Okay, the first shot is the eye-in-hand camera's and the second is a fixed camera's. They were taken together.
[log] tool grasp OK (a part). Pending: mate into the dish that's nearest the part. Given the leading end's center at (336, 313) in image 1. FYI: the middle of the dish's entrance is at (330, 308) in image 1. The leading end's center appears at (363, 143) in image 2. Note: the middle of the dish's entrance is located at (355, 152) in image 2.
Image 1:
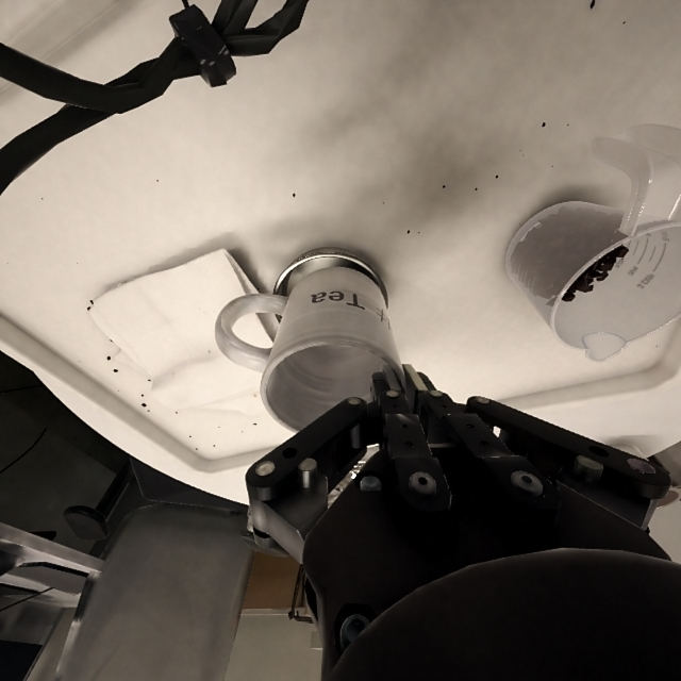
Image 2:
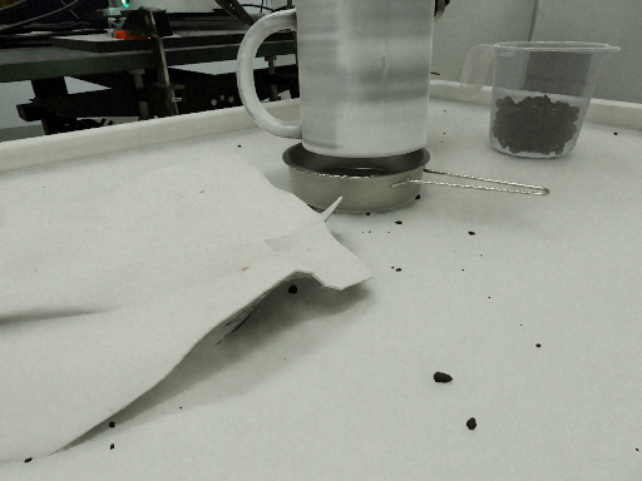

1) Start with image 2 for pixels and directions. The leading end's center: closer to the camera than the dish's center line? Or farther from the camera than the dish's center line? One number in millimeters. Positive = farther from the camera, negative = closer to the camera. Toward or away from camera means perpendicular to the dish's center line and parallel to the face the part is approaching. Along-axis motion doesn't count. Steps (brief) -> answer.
Image 2: leading end at (363, 143), dish at (355, 152)
Image 1: leading end at (336, 313), dish at (330, 308)
Let g be the gap along the axis, d the offset away from image 2's camera, and s the offset to the right in image 2
s ≈ 5.3 mm
In image 2 it looks 5.8 mm out along the axis: 0.96 g + 0.28 d = 5.8
In image 1 it looks 3.4 mm out along the axis: 0.54 g - 0.81 d + 0.23 s = 3.4
Solving: g = 5.7 mm, d = 1.1 mm
So: +1.1
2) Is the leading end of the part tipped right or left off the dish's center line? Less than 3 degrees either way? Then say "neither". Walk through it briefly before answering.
Leading end at (363, 143)
50 mm back along its center line: (363, 63)
If it were straight, that would be at (365, 63)
The difference has a component of 1.4 px left
At about 1.62 px/mm, that's 1.4 / 1.62 = 0.9 mm
Its rear end leans asin(0.9 / 50) = 1° that way, so its leading end points right
So: neither
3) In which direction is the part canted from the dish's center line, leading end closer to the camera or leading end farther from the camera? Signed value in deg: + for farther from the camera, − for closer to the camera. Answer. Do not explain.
-3
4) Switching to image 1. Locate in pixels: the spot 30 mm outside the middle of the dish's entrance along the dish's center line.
(329, 329)
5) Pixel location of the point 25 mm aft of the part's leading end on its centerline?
(335, 329)
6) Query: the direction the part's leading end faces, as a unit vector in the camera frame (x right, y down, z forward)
[0.00, -0.59, 0.81]
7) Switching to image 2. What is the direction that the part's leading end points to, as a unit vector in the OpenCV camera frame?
[0.03, 0.91, 0.40]
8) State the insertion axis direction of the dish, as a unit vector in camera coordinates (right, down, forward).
[0.02, 0.89, 0.45]
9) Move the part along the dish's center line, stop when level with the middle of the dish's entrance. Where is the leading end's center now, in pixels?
(363, 152)
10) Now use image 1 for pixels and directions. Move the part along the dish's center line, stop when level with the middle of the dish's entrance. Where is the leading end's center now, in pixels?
(336, 309)
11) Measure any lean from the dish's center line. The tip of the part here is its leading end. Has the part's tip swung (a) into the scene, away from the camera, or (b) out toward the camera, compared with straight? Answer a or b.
a
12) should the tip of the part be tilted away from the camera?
no
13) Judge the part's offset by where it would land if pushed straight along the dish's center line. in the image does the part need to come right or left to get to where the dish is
left
